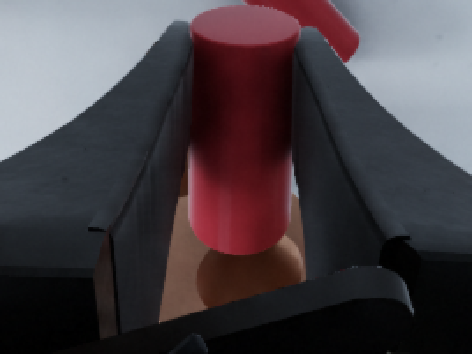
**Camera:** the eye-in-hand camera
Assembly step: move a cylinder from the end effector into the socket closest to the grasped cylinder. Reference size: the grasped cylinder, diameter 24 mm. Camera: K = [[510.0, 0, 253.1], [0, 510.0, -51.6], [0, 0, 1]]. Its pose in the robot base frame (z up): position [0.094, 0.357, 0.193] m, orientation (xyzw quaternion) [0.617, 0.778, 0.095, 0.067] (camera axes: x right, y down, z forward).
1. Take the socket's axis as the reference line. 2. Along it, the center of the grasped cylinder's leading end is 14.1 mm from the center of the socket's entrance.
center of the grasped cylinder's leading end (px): [239, 215]
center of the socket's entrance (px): [249, 269]
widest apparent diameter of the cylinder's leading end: 100 px
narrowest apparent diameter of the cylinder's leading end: 75 px
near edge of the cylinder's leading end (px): [247, 256]
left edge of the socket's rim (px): [196, 284]
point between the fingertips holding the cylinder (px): [244, 60]
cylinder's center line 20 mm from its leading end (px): [241, 141]
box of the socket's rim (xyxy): [196, 228, 302, 320]
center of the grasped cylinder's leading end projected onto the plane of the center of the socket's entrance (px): [248, 263]
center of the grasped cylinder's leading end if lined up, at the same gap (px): [240, 220]
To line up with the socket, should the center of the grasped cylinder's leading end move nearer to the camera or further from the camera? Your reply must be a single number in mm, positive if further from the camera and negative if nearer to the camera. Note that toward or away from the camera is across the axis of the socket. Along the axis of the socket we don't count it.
-1.7
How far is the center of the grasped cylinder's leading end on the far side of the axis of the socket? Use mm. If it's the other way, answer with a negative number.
1.7
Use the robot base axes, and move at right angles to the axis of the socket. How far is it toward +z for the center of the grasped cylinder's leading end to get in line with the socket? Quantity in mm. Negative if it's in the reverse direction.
1.7
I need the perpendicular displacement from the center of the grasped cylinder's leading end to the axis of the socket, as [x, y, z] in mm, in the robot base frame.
[0.0, 0.1, 1.7]
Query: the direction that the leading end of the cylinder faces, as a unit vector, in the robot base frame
[0.98, 0.20, 0.00]
